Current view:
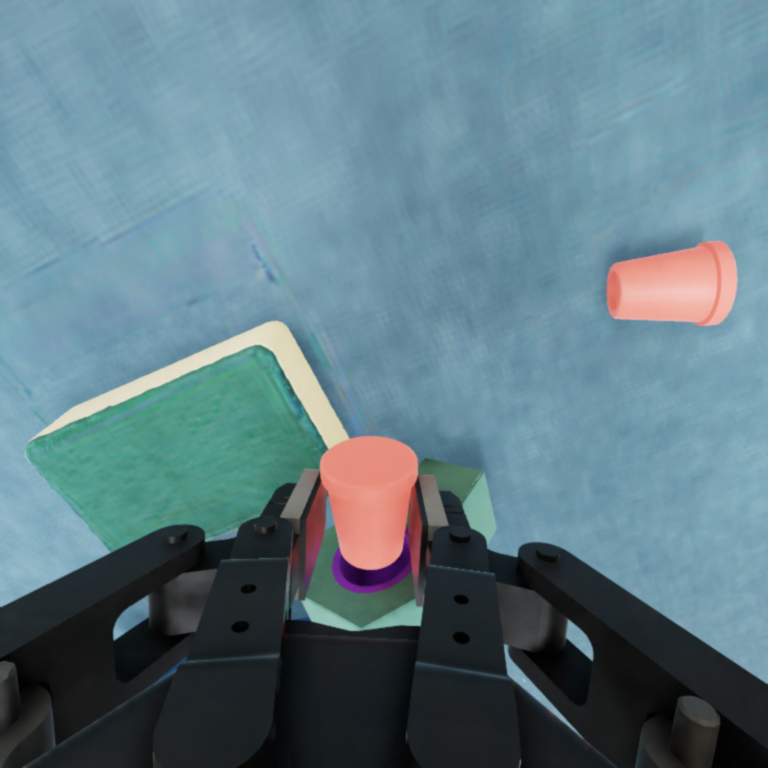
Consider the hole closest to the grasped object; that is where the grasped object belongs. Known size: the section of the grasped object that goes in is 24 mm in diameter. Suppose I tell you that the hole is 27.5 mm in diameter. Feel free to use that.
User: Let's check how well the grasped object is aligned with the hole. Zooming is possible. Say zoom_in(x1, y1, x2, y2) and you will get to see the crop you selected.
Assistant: zoom_in(200, 440, 470, 710)
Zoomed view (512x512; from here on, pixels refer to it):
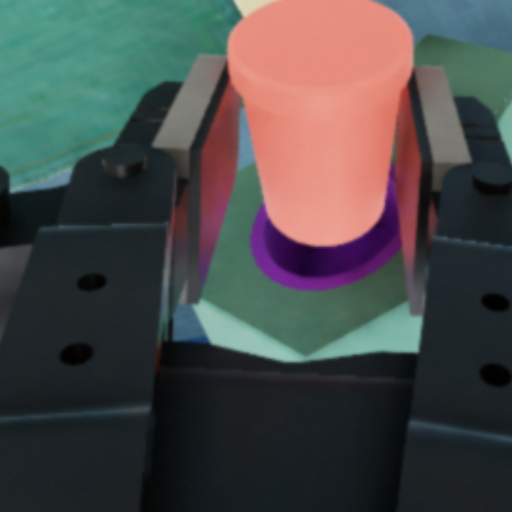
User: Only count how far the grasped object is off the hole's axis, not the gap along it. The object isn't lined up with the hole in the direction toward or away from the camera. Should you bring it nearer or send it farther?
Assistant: Farther
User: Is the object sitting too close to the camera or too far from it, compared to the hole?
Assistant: Too close
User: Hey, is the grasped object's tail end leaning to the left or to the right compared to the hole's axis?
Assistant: Right
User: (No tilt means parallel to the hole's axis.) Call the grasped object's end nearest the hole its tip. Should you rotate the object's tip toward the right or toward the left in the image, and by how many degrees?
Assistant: Toward the right, 14.3°
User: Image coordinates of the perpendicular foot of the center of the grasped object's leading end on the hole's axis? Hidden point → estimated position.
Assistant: (312, 161)
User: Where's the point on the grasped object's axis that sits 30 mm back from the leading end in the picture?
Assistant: (320, 57)
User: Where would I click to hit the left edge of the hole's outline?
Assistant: (265, 246)
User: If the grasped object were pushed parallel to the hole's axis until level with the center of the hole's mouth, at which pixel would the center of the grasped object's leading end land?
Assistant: (347, 262)
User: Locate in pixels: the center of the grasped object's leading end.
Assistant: (325, 204)
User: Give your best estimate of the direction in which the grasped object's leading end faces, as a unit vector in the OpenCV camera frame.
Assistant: [0.01, 0.92, 0.40]
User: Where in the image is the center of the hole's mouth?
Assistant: (333, 217)
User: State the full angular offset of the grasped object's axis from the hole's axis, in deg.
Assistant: 14.5 degrees
